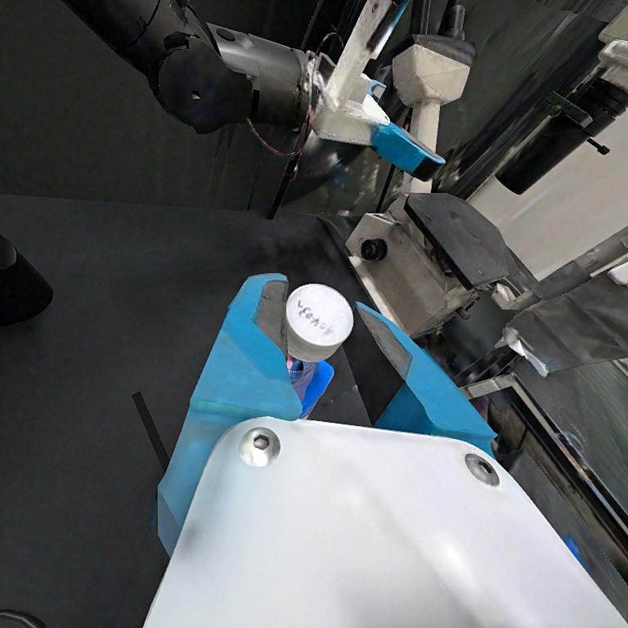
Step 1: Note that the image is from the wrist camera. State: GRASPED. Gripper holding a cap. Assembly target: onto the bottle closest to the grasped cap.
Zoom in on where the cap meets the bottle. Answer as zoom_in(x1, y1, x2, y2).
zoom_in(240, 300, 350, 410)
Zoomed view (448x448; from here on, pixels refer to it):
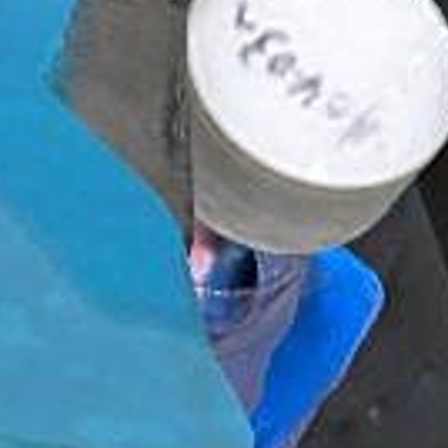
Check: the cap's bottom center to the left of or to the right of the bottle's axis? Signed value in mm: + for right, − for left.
3.9
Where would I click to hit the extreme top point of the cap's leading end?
(286, 11)
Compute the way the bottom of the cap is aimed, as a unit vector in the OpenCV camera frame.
[-0.28, 0.47, 0.84]
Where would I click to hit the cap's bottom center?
(283, 124)
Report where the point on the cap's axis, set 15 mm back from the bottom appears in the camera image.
(311, 80)
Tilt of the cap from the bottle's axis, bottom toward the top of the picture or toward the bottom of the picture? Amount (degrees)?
3 degrees up
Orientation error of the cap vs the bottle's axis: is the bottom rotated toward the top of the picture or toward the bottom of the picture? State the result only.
up
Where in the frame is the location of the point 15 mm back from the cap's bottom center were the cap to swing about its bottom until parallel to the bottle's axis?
(319, 76)
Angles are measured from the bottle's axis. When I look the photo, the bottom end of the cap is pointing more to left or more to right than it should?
right
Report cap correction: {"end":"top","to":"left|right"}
{"end":"top","to":"right"}
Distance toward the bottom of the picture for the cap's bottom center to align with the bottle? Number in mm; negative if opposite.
6.1
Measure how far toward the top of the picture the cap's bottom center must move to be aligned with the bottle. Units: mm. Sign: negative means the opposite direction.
-6.1
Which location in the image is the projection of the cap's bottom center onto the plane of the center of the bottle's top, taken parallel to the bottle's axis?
(251, 167)
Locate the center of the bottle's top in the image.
(226, 197)
